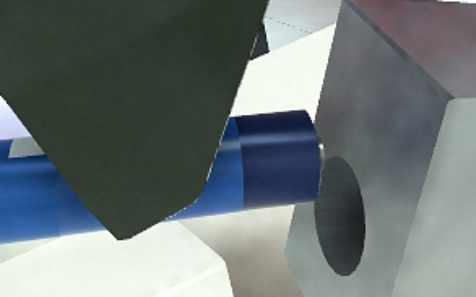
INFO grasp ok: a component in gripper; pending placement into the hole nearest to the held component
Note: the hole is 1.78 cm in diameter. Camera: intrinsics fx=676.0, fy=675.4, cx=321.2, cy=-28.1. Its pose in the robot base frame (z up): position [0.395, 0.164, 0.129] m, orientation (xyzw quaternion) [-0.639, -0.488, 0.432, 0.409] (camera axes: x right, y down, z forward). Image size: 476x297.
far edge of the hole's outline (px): [314, 214]
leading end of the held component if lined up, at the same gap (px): [322, 216]
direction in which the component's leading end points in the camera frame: [0.96, -0.04, 0.26]
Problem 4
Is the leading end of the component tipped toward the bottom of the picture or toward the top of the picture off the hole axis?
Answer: up
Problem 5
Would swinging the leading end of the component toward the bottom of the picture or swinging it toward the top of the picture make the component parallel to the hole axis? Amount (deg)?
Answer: down, 3 deg
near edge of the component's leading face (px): [329, 151]
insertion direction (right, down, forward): [0.90, 0.06, 0.42]
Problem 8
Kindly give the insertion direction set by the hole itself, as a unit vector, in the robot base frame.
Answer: [-0.25, 0.91, -0.32]
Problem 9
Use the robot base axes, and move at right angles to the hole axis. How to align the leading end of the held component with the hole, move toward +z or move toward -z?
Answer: -z
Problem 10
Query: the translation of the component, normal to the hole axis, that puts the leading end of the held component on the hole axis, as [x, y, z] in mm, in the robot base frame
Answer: [4.5, -1.6, -8.0]
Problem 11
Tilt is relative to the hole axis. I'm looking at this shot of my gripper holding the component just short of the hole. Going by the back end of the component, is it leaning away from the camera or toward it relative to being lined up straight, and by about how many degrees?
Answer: Away from the camera, 11°
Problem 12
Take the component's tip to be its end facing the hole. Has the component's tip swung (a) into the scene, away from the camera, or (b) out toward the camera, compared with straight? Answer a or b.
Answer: b
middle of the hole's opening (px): [337, 214]
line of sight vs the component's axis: 76 deg
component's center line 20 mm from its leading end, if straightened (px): [195, 160]
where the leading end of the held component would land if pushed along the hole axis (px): [335, 152]
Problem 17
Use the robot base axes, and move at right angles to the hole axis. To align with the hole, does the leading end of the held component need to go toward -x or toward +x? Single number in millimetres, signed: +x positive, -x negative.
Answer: 4.5
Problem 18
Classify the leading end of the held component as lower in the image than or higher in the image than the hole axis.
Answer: higher
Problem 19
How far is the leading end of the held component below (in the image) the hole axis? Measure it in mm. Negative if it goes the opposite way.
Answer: -9.3
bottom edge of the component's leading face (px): [324, 192]
